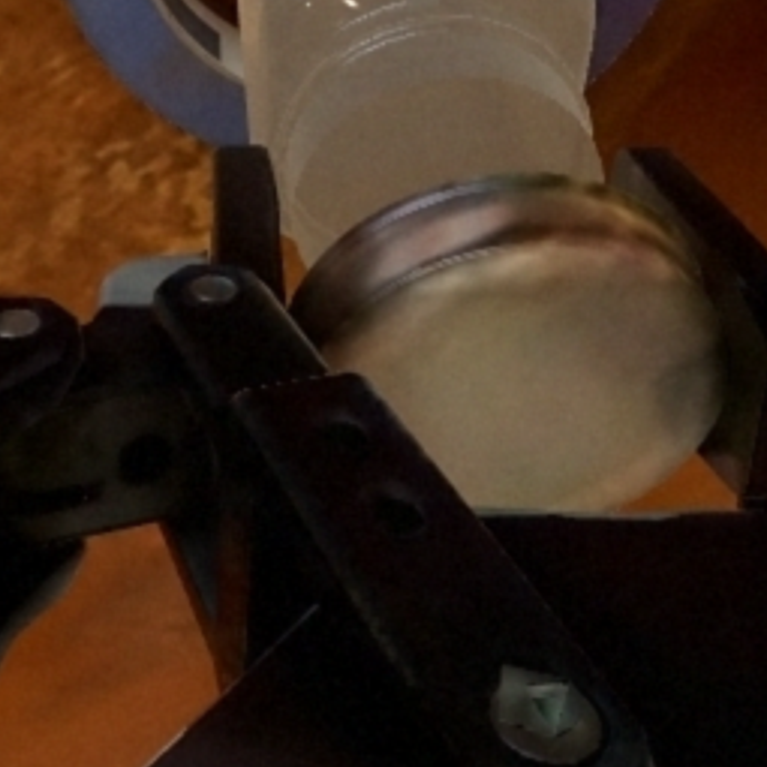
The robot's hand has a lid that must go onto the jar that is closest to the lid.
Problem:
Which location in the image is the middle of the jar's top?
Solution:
(447, 210)
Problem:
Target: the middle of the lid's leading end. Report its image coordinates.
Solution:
(488, 333)
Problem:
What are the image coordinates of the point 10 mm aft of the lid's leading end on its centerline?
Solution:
(510, 404)
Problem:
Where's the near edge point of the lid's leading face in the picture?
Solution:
(443, 178)
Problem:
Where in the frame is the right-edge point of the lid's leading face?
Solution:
(701, 279)
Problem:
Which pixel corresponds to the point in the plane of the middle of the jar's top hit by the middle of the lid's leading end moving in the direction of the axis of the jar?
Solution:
(461, 244)
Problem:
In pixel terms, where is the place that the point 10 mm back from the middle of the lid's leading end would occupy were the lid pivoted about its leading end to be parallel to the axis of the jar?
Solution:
(507, 399)
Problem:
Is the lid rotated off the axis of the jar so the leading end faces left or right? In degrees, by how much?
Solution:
1 degree left
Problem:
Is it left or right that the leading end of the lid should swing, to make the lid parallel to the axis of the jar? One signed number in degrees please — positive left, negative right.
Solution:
-1
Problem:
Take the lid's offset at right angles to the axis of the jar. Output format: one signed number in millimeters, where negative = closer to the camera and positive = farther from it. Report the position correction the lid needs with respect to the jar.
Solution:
-5.4
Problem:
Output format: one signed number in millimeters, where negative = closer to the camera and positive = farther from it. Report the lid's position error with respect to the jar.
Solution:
5.4
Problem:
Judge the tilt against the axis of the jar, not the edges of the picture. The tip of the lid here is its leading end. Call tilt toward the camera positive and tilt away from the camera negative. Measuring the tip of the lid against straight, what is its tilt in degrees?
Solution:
+4°
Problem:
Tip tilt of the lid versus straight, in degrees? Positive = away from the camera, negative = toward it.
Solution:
-4°
